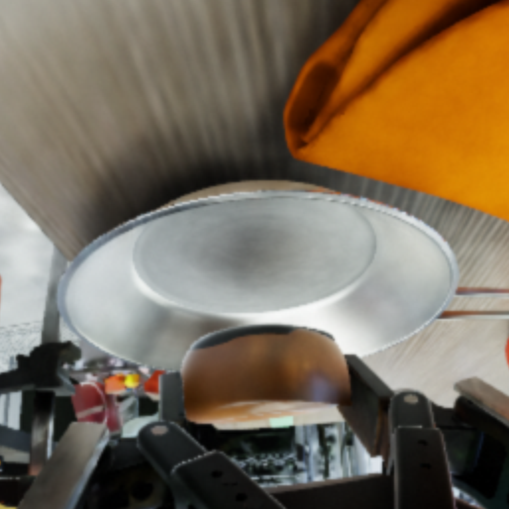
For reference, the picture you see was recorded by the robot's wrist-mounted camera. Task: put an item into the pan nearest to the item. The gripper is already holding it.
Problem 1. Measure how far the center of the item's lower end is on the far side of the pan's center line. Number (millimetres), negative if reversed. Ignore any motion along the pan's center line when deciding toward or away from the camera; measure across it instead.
9.5
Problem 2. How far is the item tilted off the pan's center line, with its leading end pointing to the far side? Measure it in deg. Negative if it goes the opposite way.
-8
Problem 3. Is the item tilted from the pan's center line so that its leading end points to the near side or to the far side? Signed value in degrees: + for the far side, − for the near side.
-8
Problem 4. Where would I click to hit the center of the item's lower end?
[261, 336]
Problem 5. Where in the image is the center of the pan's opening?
[260, 318]
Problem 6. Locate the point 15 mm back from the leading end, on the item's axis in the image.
[265, 378]
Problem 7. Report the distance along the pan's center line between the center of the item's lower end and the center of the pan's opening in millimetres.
3.2 mm
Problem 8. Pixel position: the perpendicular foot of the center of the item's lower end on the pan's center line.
[261, 326]
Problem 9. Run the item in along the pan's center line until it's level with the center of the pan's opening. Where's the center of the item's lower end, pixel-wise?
[260, 328]
